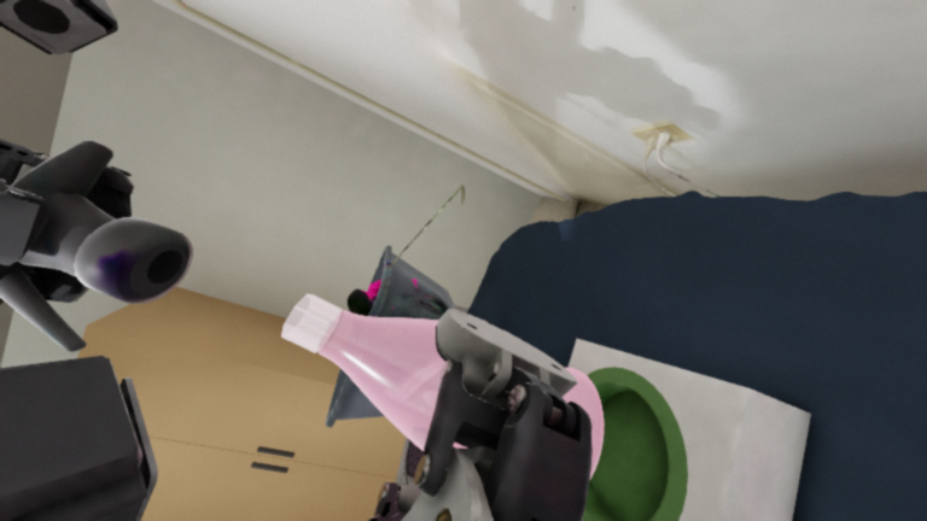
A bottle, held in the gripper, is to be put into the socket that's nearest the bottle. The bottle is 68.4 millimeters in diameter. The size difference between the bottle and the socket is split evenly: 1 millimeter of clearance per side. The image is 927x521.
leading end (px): (564, 434)
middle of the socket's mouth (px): (607, 448)
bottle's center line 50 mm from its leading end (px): (483, 398)
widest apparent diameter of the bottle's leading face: 132 px
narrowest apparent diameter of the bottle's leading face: 71 px
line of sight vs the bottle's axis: 58°
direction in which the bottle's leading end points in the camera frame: [0.89, 0.44, 0.11]
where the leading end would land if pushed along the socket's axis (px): (600, 444)
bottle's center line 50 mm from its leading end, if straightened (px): (484, 412)
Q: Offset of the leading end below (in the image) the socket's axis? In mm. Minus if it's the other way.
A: -1
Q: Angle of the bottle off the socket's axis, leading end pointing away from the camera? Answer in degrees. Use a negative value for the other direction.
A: -7
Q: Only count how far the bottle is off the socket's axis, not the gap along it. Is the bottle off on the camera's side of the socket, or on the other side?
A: the other side
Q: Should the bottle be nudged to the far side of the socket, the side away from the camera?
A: No
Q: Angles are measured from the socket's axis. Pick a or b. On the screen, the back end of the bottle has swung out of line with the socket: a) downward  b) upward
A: b
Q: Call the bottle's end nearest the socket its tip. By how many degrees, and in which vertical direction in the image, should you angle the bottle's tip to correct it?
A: 7° up
